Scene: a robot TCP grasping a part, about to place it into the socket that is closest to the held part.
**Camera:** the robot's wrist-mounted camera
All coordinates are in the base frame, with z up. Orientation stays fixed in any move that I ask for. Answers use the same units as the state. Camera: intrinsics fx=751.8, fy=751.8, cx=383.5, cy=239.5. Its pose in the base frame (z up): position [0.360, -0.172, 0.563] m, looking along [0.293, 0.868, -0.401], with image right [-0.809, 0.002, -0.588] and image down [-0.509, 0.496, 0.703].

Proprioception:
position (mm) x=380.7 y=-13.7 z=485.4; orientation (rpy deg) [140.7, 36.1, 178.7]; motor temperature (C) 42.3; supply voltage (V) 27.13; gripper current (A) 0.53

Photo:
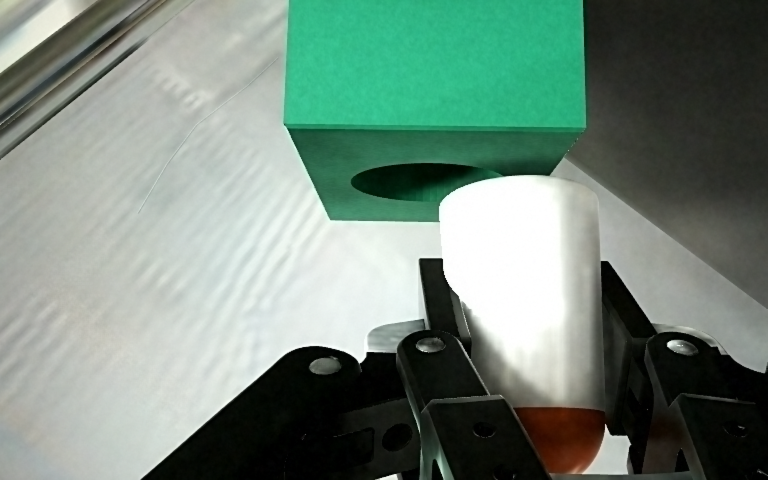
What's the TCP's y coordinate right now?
-13.7 mm
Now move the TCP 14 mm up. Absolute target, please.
x=380.7 y=-13.7 z=499.4
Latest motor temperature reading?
42.3 C
